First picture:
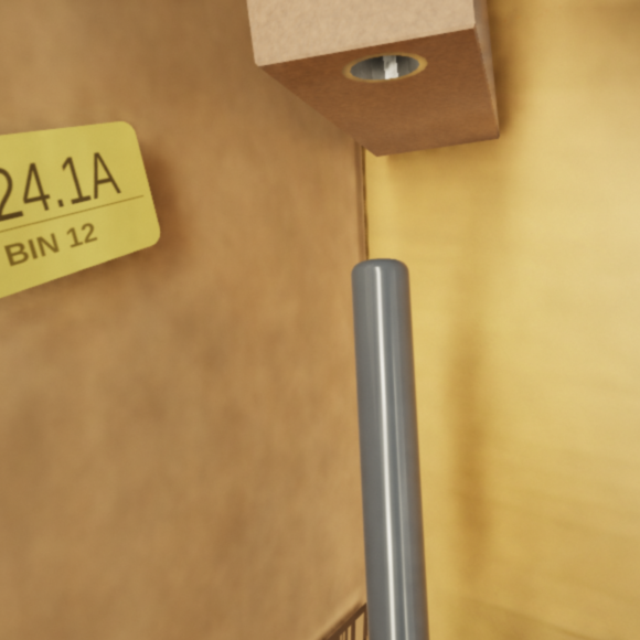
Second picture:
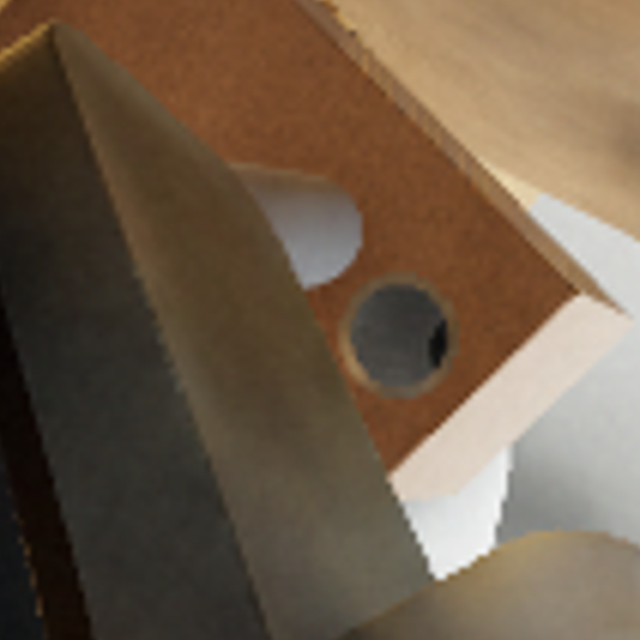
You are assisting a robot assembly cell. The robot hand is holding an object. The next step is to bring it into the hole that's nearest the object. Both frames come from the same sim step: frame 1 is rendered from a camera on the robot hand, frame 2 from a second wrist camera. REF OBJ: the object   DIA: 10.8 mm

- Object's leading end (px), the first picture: [379, 263]
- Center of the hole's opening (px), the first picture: [384, 68]
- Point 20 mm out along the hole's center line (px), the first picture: [398, 186]
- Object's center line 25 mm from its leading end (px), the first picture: [386, 397]
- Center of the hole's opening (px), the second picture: [398, 335]
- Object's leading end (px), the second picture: [310, 229]
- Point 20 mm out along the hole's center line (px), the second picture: [344, 322]
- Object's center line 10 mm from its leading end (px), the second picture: [290, 230]
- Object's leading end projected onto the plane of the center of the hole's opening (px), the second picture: [403, 264]
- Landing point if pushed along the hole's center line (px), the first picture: [358, 83]

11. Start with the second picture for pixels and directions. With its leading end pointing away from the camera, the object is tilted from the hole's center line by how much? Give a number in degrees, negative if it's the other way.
+11

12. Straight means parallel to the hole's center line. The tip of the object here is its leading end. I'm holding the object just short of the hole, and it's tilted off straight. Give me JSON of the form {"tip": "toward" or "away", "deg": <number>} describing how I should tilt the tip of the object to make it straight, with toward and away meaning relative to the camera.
{"tip": "toward", "deg": 11}

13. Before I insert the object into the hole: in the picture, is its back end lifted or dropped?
Dropped

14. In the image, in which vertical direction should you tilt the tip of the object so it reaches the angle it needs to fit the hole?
Down
